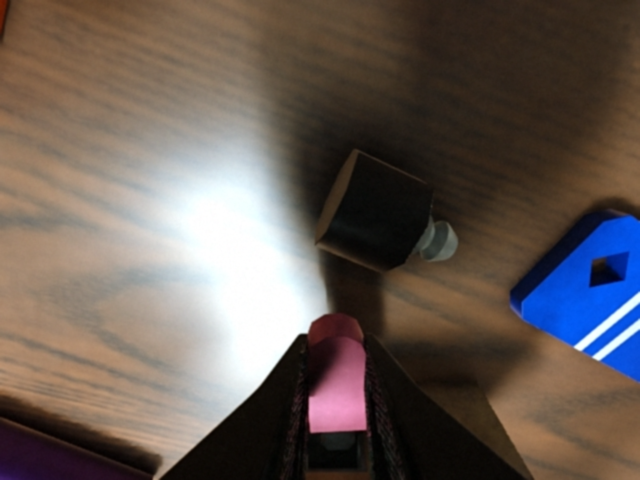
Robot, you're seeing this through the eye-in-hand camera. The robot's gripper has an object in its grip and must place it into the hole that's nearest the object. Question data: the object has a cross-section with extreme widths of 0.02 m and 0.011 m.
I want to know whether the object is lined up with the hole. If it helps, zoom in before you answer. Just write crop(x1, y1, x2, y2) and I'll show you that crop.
crop(200, 250, 430, 480)
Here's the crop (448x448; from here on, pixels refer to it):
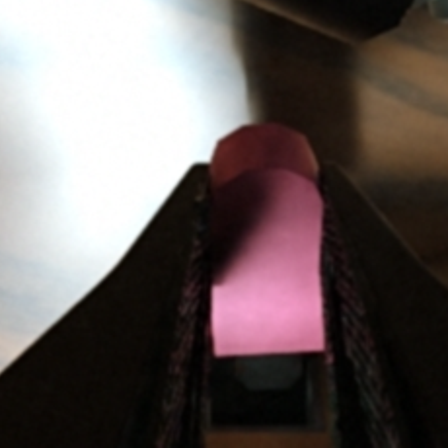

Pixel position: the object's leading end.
(268, 377)

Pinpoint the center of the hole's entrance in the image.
(257, 390)

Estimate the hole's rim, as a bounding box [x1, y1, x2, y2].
[202, 358, 315, 425]

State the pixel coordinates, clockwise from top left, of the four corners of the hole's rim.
(206, 358), (307, 358), (315, 425), (202, 425)

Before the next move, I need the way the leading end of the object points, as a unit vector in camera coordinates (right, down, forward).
[0.04, 0.92, 0.40]

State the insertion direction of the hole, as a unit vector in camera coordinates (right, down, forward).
[0.03, 0.92, 0.39]

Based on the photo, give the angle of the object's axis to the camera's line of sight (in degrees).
30.5°

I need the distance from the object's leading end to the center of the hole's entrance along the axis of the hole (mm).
1.0 mm

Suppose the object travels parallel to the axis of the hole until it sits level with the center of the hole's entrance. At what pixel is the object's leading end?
(268, 380)

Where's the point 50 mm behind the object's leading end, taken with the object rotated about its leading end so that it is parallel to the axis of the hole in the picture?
(267, 185)

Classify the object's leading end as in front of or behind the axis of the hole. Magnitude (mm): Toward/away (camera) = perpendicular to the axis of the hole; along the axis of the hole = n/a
behind, 1.9 mm

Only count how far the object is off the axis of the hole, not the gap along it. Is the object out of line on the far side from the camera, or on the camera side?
On the far side from the camera, 1.9 mm.

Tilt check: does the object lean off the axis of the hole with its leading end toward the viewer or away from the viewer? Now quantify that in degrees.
away, 0.5°

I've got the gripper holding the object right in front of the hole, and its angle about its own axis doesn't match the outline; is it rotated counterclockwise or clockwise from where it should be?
It's rotated 2.1° counterclockwise from where it should be.

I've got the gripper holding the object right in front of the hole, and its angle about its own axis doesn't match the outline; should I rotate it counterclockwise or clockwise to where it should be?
Rotate it 2.1° clockwise.

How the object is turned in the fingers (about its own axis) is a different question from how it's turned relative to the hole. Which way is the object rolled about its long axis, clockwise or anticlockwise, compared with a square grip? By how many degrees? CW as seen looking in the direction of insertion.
anticlockwise, 3.3°

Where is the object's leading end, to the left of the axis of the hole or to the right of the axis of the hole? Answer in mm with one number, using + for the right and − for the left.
2.3

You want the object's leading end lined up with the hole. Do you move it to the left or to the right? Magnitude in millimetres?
left, 2.3 mm

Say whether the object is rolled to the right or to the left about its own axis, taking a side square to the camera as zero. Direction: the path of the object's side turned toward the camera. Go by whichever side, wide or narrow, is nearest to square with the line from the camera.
right
